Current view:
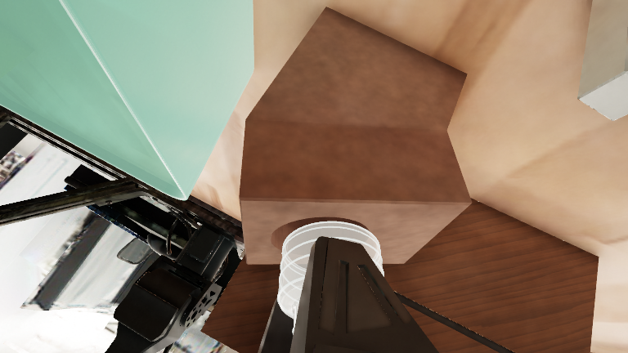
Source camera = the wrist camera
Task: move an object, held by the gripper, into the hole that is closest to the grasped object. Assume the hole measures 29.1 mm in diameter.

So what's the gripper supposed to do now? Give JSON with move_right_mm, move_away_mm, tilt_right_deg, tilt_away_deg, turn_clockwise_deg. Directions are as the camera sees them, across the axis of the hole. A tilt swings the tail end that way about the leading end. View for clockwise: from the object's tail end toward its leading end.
{"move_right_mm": -3.0, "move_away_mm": 0.2, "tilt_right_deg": 3, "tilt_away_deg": 13, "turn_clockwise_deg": 0}
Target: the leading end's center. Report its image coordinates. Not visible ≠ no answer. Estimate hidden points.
(331, 250)
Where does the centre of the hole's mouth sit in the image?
(320, 238)
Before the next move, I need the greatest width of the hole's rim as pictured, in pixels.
100
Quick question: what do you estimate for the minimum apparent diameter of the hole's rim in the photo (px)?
38
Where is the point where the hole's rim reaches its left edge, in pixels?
(270, 241)
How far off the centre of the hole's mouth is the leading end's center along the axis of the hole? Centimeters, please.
0.39 cm
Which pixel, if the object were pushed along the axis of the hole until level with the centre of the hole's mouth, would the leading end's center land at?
(330, 237)
